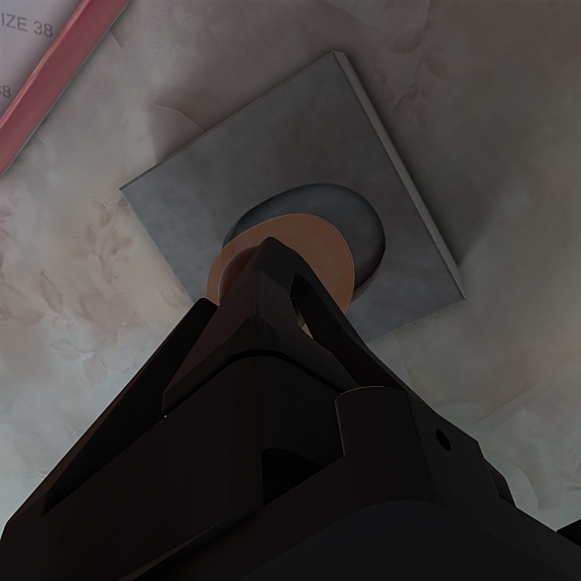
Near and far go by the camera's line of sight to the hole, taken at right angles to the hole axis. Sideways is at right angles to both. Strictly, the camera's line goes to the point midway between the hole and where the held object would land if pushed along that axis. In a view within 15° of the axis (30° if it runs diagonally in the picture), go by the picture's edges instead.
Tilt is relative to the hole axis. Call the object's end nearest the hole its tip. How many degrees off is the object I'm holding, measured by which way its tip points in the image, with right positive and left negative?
25°
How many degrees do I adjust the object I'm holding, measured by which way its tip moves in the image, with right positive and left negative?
-25°
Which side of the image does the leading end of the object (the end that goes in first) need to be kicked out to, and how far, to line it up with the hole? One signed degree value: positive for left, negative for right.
25°
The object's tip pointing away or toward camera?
away
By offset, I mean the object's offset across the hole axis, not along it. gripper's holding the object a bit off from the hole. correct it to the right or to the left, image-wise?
to the right
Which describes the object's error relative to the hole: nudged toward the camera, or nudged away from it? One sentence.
It's nudged away from the camera.
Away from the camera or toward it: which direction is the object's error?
Away from the camera.
